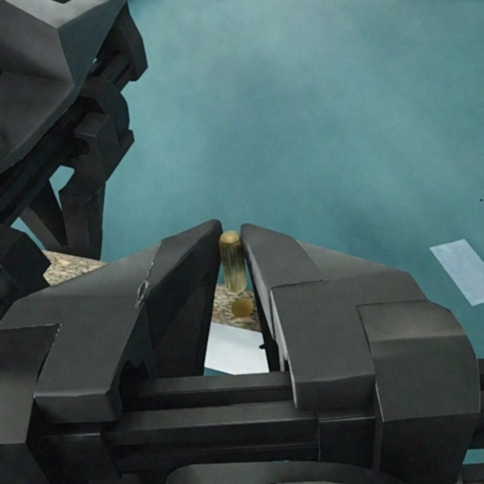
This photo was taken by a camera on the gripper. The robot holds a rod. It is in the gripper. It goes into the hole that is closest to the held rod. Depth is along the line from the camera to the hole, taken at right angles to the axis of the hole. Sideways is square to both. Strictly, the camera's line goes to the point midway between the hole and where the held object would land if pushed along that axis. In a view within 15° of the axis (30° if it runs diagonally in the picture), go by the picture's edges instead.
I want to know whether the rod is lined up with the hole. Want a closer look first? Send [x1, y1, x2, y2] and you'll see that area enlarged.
[200, 230, 350, 380]
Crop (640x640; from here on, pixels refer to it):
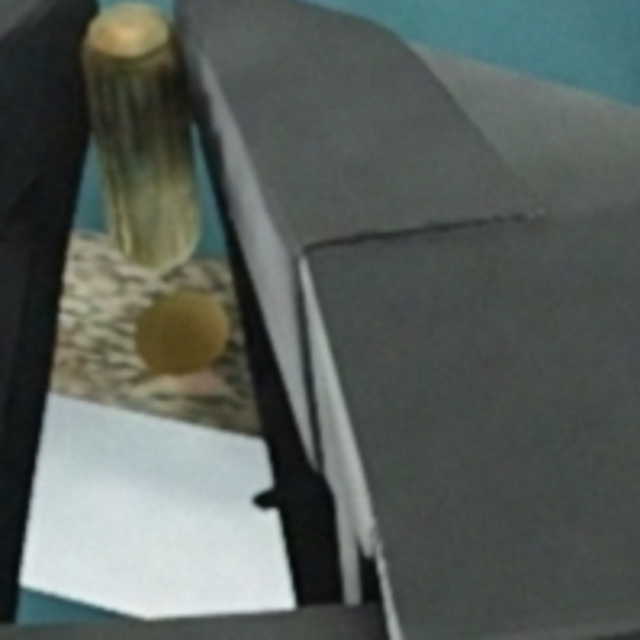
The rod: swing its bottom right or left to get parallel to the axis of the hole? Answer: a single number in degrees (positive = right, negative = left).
+10
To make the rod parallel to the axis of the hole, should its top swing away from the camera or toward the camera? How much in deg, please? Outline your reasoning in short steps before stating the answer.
Bottom at (157, 244)
20 mm back along its center line: (135, 72)
If it were straight, that would be at (98, 105)
The difference has a component of 19.5 px away from the camera
At about 10.21 px/mm, that's 19.5 / 10.21 = 1.9 mm
Its top leans asin(1.9 / 20) = 5° that way, so its bottom points toward the camera
Final answer: 5° toward
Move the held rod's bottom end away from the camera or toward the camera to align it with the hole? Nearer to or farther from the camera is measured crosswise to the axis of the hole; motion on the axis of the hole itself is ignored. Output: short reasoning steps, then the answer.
Bottom at (157, 244), hole at (180, 333)
Gap along the axis ≈ 3.9 mm
Pushed straight in, it lands at (167, 268)
Its miss has a component of 65.0 px away from the camera
Scale that way ≈ 10.08 px/mm
Offset = 65.0 / 10.08 = 6.4 mm
Final answer: Toward
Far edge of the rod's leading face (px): (143, 214)
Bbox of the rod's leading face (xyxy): [114, 212, 199, 277]
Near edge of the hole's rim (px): (197, 372)
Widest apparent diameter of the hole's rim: 98 px
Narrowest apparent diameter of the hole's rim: 83 px
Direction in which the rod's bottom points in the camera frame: [0.08, 0.72, 0.68]
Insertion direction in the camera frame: [0.21, 0.60, 0.77]
